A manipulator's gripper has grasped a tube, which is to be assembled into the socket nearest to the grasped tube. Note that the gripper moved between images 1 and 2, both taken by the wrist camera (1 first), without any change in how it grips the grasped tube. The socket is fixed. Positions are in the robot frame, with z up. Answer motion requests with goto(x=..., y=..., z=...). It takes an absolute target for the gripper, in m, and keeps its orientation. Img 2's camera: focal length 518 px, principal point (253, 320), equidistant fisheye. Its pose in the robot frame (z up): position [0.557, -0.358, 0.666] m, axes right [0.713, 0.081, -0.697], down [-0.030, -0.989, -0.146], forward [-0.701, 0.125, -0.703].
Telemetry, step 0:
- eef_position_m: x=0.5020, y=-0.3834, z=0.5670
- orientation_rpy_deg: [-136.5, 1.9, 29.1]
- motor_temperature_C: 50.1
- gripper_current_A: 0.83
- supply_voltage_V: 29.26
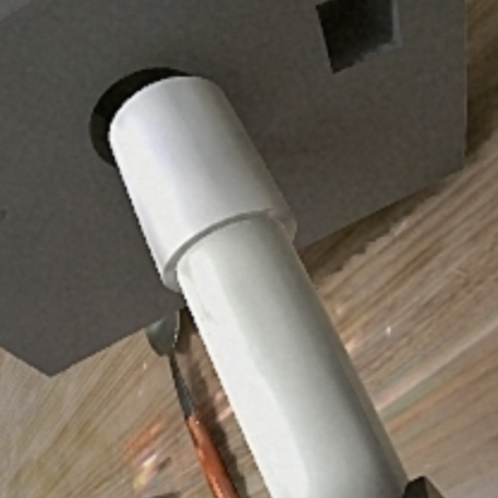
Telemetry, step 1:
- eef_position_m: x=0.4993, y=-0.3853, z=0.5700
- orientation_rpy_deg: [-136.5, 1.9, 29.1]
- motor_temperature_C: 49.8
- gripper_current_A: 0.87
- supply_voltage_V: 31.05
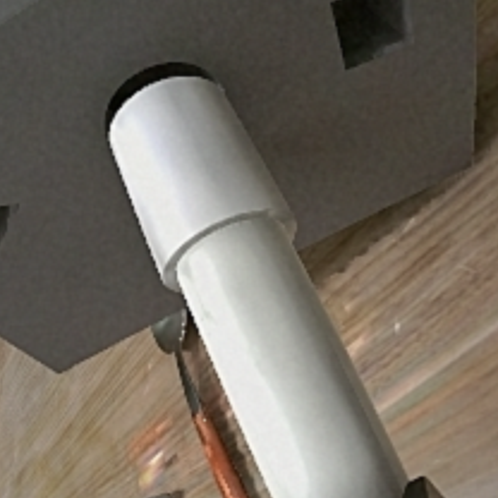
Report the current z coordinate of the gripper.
0.5700 m

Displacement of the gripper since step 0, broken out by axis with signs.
x=-0.0027, y=-0.0019, z=0.0030

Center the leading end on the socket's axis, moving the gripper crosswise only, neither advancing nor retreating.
goto(x=0.4982, y=-0.3861, z=0.5681)
